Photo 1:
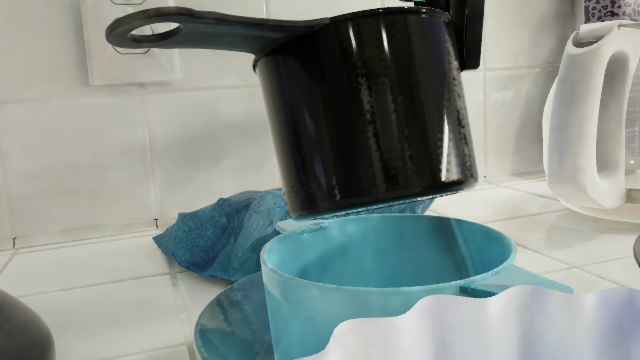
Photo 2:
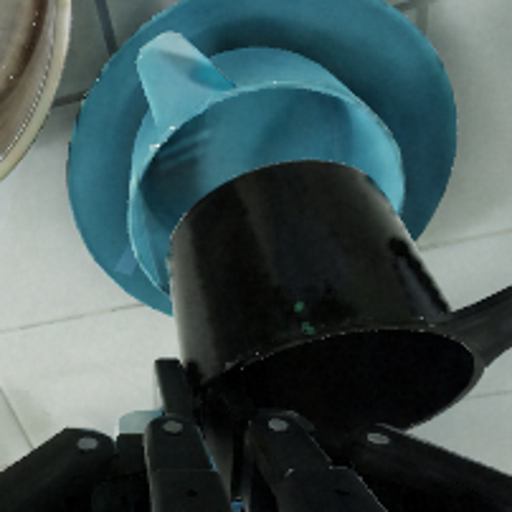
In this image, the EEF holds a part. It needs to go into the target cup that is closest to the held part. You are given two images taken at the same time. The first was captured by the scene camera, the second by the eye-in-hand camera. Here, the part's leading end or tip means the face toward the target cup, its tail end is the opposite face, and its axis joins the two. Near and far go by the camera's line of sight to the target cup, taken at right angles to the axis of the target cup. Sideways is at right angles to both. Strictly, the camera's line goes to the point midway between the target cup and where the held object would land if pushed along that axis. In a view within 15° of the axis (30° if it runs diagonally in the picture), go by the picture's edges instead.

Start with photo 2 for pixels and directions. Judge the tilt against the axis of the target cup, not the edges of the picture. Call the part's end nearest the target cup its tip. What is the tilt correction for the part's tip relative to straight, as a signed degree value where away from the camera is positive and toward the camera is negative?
+16°

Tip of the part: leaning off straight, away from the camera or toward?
Toward

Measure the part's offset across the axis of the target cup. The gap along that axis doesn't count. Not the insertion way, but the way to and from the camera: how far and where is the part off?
1.2 mm too close to the camera

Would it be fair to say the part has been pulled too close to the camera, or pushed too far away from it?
pulled
